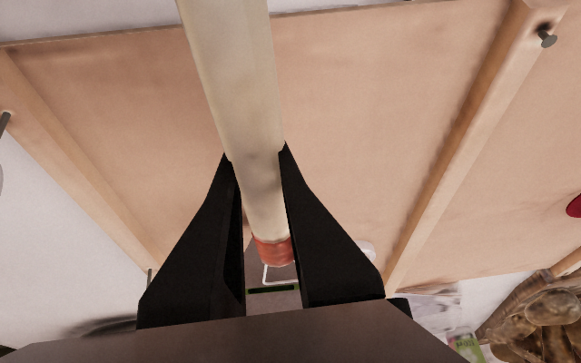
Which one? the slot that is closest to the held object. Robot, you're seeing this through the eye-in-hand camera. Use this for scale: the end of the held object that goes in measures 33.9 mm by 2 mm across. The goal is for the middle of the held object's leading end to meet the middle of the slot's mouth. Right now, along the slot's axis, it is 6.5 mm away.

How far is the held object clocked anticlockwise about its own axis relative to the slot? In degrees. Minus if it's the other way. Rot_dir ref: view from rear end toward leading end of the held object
0.7
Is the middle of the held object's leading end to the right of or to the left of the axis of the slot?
right
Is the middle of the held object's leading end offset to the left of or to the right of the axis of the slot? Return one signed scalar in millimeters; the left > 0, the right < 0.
-12
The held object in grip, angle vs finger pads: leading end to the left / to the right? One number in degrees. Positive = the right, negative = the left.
0.8
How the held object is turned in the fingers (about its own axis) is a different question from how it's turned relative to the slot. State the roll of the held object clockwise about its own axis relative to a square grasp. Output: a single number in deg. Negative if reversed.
1.0
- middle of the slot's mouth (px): (271, 289)
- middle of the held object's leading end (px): (285, 282)
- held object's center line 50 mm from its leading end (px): (279, 255)
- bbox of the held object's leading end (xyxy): [266, 279, 305, 285]
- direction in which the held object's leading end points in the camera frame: [0.06, 0.57, 0.82]
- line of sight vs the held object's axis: 19.8 degrees
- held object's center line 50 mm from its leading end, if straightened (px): (280, 255)
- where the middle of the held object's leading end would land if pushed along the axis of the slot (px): (286, 285)
